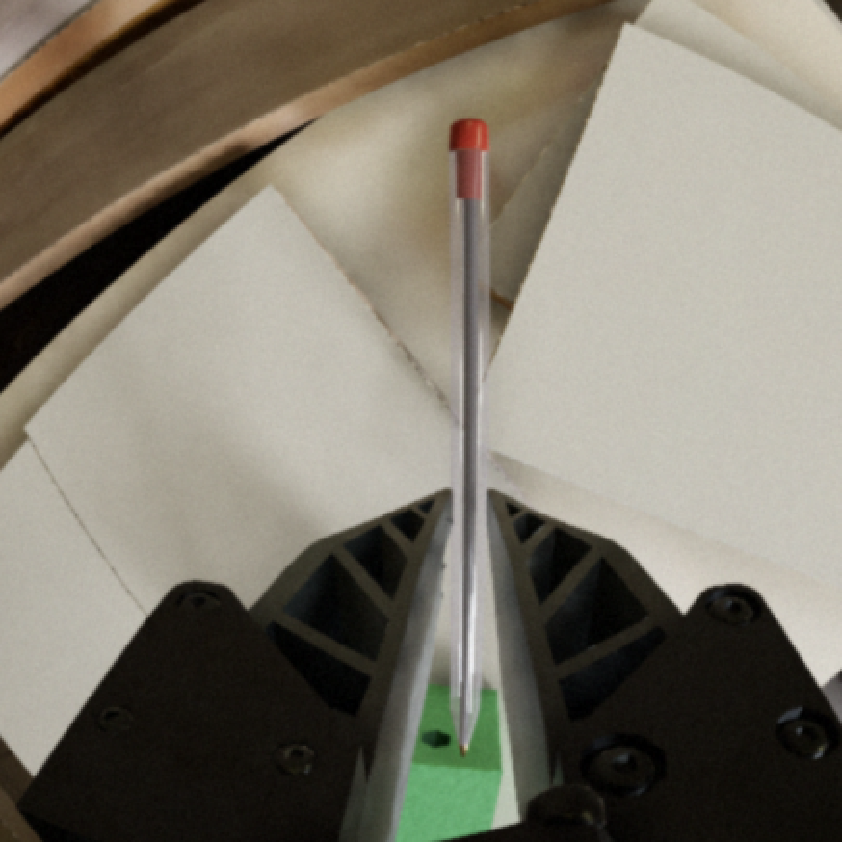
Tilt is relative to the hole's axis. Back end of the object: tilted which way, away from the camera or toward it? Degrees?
Toward the camera, 12°
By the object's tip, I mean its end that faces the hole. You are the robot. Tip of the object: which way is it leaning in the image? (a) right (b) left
a
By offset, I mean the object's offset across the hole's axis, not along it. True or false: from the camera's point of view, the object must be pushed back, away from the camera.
True
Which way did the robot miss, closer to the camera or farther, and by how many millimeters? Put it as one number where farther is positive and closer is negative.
-8 mm
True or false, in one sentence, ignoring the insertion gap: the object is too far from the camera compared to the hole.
False, it is not too far from the camera.
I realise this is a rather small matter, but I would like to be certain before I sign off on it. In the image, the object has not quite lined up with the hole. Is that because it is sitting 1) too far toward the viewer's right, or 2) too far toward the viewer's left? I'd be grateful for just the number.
1
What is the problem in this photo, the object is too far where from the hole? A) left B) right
B
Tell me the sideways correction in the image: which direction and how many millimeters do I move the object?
Left, 8 mm
